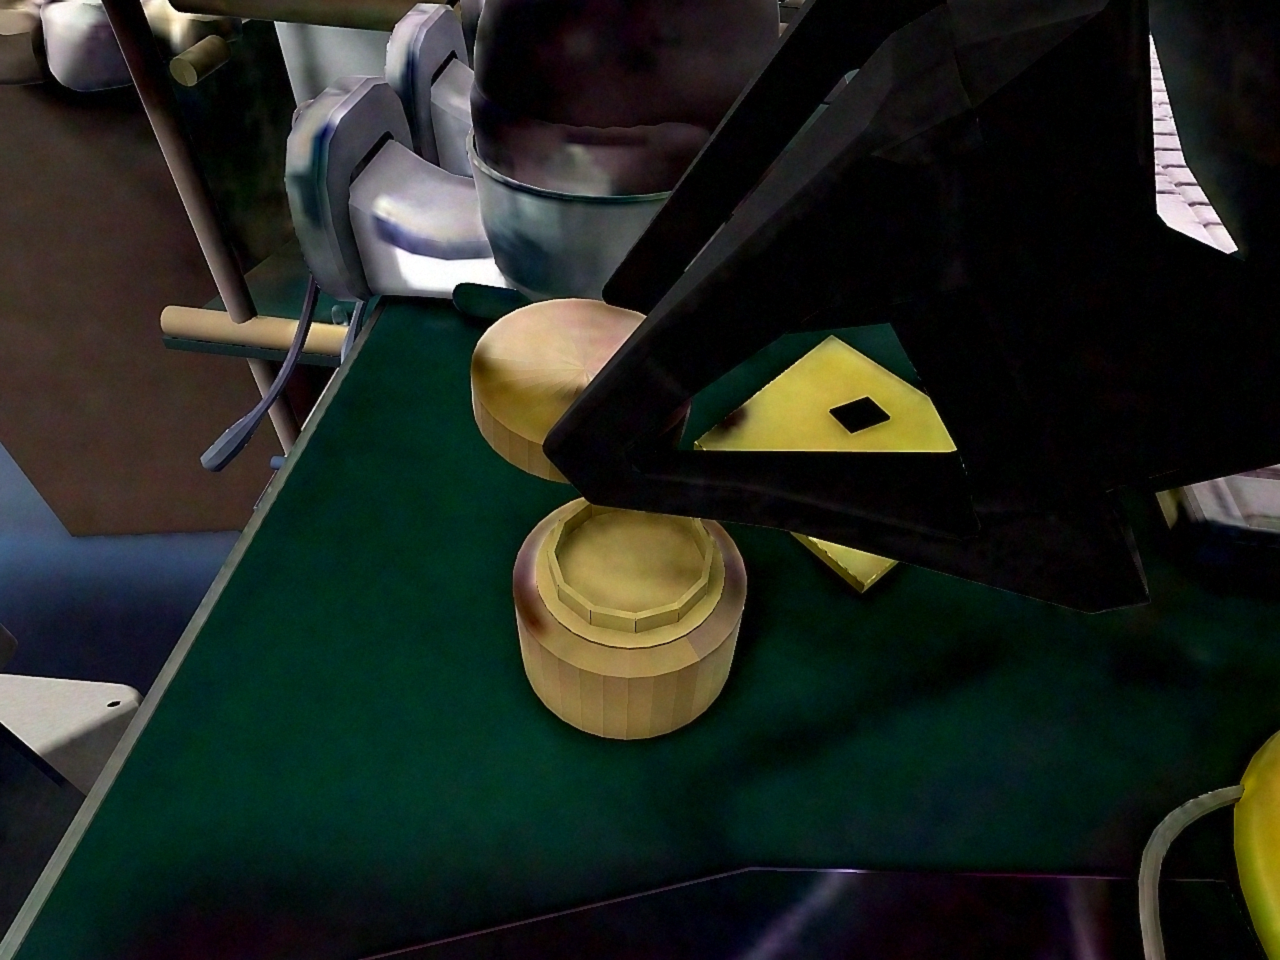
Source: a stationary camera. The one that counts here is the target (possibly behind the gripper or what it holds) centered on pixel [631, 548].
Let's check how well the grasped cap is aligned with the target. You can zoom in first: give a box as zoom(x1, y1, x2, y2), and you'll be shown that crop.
zoom(440, 250, 930, 740)
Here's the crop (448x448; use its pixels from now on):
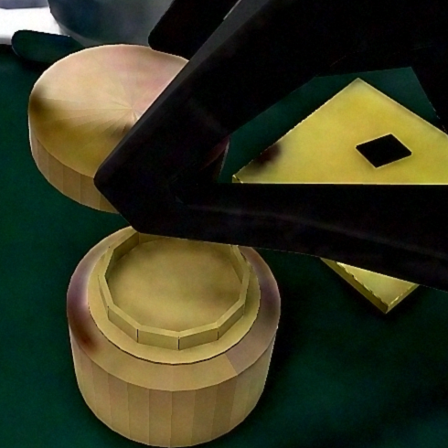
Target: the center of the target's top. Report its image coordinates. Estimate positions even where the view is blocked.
(174, 273)
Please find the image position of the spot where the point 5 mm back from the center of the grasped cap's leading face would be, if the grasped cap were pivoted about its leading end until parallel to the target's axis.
(129, 119)
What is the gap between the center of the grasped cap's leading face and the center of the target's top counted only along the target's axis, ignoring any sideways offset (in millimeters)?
30.7 mm
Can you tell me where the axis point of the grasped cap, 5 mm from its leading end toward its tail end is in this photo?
(131, 121)
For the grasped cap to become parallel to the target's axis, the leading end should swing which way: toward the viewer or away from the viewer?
Toward
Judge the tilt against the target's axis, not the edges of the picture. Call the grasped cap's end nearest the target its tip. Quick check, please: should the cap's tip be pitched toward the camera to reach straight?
Yes
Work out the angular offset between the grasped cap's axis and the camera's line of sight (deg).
45.2°
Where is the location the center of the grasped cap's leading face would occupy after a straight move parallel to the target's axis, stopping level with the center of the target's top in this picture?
(132, 240)
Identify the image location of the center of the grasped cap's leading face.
(129, 138)
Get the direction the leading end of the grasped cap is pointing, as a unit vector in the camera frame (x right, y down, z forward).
[-0.12, 0.63, 0.76]
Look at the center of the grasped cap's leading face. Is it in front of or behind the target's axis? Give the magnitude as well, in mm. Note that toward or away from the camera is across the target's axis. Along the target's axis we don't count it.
Behind, 10.2 mm
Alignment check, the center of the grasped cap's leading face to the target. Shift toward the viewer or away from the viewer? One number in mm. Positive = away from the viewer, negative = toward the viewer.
-10.2
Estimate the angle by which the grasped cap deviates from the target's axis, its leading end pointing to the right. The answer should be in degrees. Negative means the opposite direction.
-5.0
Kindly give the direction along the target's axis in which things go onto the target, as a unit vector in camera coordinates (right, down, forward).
[-0.03, 0.70, 0.71]
